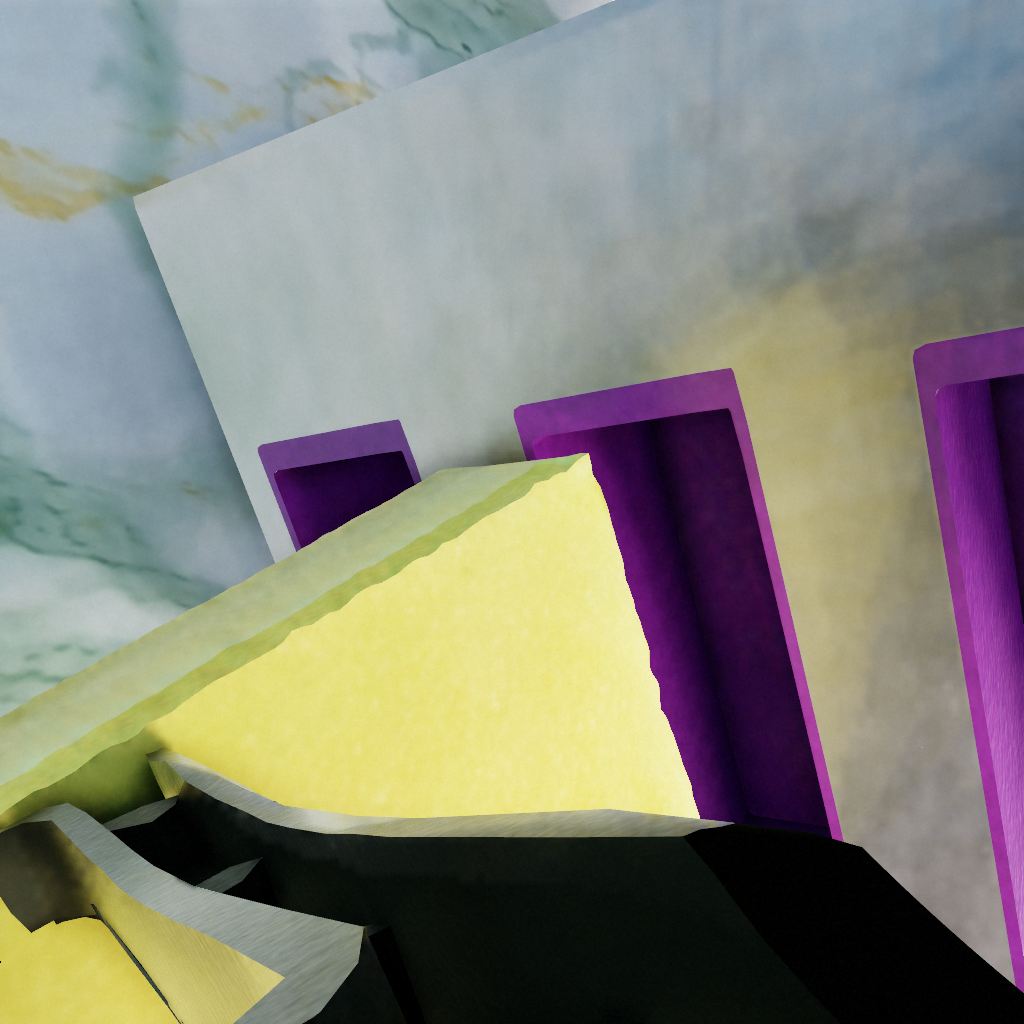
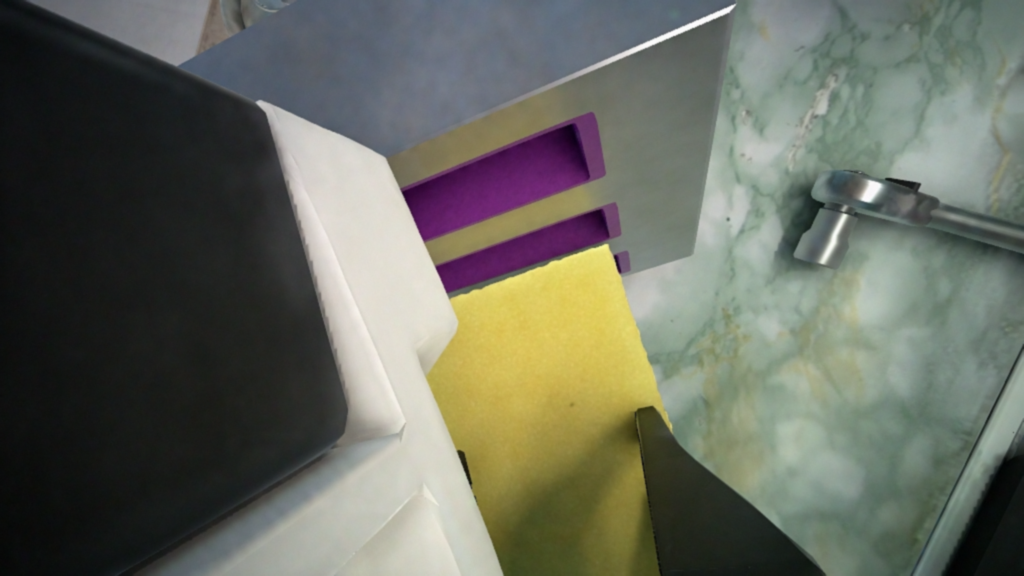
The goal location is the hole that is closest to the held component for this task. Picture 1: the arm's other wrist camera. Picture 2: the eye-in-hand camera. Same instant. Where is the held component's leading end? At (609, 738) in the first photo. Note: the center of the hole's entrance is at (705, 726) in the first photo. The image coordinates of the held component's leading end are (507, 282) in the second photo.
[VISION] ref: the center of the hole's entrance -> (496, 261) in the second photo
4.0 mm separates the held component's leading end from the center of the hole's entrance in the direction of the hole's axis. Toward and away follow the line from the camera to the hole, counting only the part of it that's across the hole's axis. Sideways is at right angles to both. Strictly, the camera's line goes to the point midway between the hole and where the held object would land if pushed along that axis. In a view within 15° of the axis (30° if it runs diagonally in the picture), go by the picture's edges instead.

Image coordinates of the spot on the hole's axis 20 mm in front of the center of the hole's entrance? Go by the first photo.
(630, 849)

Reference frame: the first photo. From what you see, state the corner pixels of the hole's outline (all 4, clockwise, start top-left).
(528, 434), (736, 407), (868, 995), (682, 956)

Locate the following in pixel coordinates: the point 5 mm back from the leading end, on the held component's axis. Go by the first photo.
(582, 764)

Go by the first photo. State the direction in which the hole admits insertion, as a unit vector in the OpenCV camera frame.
[0.50, -0.41, 0.76]

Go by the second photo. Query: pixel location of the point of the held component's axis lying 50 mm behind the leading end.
(553, 434)

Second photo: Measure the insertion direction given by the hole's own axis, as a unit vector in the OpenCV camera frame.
[-0.22, -0.92, 0.32]

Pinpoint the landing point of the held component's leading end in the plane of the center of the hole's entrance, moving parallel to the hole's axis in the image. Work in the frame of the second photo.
(505, 271)

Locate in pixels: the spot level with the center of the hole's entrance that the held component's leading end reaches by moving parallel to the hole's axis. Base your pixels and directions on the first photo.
(624, 718)

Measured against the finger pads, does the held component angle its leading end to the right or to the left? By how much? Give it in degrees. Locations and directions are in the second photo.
Left, 1°

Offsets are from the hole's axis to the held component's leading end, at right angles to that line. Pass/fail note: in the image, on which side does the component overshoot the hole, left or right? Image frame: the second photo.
Right

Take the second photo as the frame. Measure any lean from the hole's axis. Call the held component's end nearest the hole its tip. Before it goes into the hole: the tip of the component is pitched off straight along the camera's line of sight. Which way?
Toward the lens

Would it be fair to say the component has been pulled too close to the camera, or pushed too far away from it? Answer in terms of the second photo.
pushed

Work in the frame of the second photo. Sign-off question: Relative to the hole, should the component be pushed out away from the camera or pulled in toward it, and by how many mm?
In toward the camera, 9.6 mm

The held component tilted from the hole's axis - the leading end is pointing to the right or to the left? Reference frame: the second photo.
Left

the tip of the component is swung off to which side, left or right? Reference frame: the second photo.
left

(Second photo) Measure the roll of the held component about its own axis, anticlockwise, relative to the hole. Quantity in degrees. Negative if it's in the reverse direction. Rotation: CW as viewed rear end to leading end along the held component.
1

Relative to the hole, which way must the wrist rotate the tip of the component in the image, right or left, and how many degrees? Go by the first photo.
Left, 8 degrees
